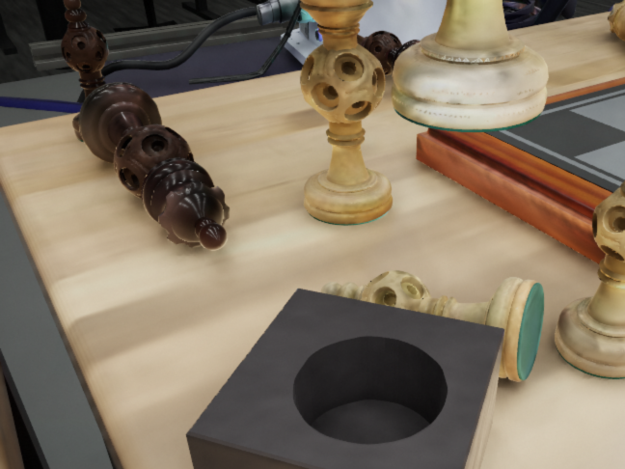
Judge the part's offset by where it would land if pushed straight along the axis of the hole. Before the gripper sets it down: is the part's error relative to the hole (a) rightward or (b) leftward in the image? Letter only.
a

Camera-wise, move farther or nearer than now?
Nearer

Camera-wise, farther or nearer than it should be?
Farther
